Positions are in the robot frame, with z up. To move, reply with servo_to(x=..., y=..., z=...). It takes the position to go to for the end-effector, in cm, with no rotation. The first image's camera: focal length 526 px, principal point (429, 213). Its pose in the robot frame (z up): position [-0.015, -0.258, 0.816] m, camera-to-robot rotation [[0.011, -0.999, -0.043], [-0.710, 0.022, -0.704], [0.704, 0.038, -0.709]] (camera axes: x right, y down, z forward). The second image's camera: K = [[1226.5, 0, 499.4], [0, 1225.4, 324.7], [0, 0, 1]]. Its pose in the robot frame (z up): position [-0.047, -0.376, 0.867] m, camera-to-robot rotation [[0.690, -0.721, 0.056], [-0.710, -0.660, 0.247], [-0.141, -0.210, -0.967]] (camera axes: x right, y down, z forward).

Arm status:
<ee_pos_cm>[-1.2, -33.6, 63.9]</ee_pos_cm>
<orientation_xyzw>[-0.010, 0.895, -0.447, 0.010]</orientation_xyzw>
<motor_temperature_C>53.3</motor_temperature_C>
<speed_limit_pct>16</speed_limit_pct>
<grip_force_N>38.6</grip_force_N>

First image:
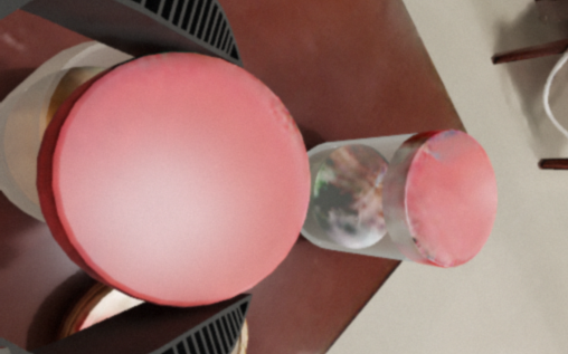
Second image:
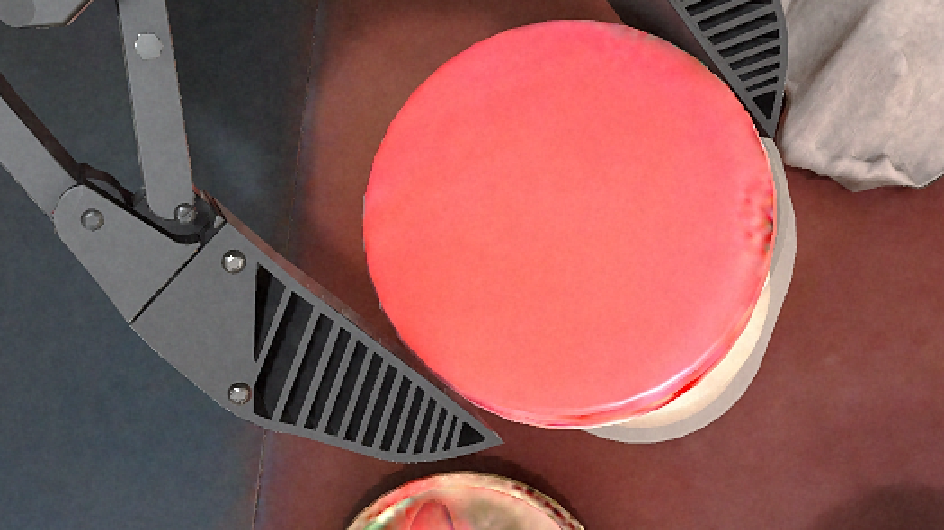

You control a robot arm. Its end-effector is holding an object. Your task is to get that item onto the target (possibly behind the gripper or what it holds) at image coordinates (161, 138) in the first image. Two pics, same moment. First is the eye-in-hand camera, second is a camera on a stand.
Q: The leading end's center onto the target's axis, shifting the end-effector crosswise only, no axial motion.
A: servo_to(x=0.2, y=-33.5, z=63.9)
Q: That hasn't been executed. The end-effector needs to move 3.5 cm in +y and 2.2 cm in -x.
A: servo_to(x=-3.4, y=-30.1, z=63.9)
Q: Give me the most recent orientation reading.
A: [-0.010, 0.895, -0.447, 0.010]
